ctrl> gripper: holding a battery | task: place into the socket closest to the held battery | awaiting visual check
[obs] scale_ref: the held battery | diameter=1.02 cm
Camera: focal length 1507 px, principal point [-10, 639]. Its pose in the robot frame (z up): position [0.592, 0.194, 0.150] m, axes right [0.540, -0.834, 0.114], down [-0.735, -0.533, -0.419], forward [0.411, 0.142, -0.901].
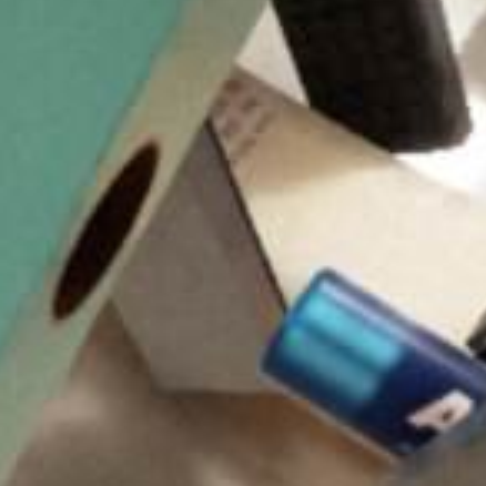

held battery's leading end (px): [287, 317]
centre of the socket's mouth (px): [106, 233]
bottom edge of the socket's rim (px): [57, 320]
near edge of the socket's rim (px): [86, 222]
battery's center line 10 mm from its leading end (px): [389, 381]
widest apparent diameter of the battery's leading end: 126 px
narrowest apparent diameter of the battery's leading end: 6 px
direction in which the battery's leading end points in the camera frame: [-0.83, -0.55, 0.10]
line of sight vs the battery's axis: 87°
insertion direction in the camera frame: [-0.83, -0.53, 0.14]
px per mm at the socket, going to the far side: 2.6
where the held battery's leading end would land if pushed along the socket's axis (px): [128, 224]

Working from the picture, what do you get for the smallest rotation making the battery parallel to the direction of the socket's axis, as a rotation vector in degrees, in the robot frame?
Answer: [-3, 0, 0]

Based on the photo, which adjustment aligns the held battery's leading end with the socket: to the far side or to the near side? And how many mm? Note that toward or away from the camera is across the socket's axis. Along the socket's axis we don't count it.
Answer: 6.0 mm to the near side

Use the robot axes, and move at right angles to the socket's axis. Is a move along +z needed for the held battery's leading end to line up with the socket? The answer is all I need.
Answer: yes

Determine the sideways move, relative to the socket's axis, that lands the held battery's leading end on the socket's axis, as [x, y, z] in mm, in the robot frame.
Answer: [-5.0, 0.0, 3.6]

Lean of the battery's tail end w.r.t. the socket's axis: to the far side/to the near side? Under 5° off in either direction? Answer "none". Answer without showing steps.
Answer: none

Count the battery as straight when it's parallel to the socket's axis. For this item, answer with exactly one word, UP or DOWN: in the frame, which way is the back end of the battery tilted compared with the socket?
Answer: DOWN

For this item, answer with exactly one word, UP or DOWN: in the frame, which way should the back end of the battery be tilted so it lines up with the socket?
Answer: UP
